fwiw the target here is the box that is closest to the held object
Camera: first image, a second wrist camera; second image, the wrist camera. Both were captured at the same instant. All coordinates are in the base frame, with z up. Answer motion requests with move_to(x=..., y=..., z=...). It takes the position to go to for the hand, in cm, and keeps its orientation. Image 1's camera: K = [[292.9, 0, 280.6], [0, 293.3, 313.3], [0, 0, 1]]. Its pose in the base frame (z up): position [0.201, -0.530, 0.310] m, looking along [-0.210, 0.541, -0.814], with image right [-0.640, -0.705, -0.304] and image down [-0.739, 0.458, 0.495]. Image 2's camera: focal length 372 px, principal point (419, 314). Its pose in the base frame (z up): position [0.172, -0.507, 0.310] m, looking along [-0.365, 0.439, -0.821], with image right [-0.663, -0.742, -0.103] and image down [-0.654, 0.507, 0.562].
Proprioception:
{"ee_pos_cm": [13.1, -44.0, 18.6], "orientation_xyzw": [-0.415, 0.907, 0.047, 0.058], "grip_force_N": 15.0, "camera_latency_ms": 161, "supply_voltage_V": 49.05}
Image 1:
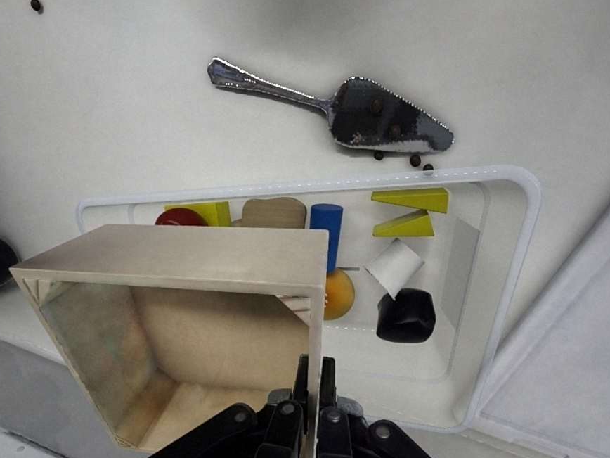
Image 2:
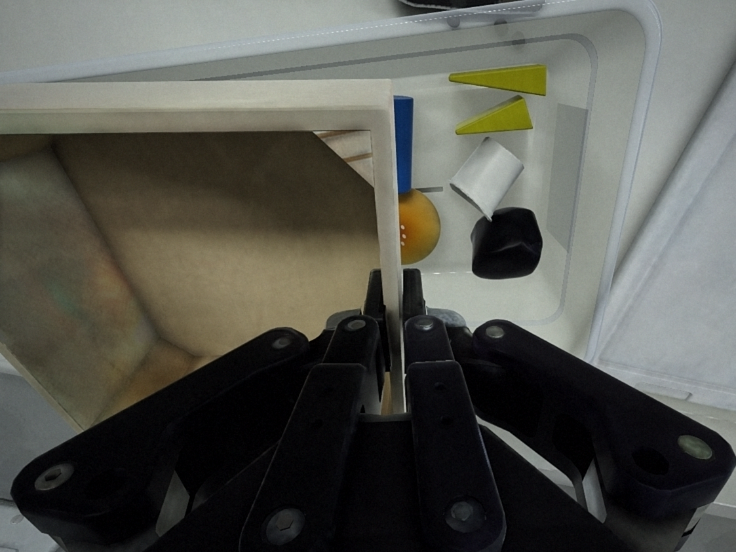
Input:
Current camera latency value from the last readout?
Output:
161 ms
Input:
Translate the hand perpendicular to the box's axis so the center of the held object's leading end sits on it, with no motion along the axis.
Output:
move_to(x=10.8, y=-43.5, z=18.6)
